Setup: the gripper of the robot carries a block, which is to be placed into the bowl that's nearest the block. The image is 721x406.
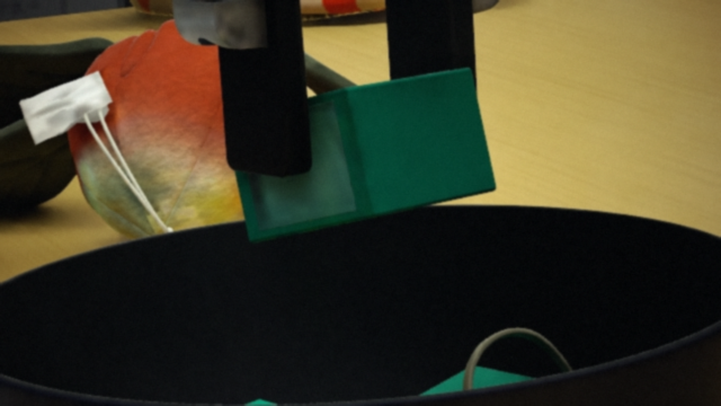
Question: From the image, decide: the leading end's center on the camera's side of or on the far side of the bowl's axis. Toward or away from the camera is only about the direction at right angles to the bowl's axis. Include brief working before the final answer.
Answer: Leading end at (374, 217), bowl at (355, 291)
Gap along the axis ≈ 13.4 mm
Pushed straight in, it lands at (378, 278)
Its miss has a component of 11.3 px away from the camera
Scale that way ≈ 1.11 px/mm
Offset = 11.3 / 1.11 = 10.2 mm
Final answer: far side
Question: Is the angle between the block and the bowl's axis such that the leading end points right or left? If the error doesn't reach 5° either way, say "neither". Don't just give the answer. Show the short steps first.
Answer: Leading end at (374, 217)
20 mm back along its center line: (354, 124)
If it were straight, that would be at (367, 123)
The difference has a component of 13.4 px left
At about 4.76 px/mm, that's 13.4 / 4.76 = 2.8 mm
Its upper end leans asin(2.8 / 20) = 8° that way, so its leading end points right
Final answer: right
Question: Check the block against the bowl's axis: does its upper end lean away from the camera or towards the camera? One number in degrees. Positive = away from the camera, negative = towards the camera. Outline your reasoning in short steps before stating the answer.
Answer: If it were straight, the block would be seen about 78° from end-on
It's seen about 90° from end-on
Its upper end leans 90 - 78 = 12° away from the camera, so its leading end points towards the camera
Final answer: 12
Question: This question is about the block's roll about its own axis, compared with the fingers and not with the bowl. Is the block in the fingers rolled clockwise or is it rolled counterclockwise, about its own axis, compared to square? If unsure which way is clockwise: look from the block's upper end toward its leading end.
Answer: counterclockwise
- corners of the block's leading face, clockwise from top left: (248, 244), (375, 216), (498, 190), (372, 217)
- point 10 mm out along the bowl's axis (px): (352, 245)
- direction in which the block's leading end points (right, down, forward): [0.21, 0.98, 0.00]
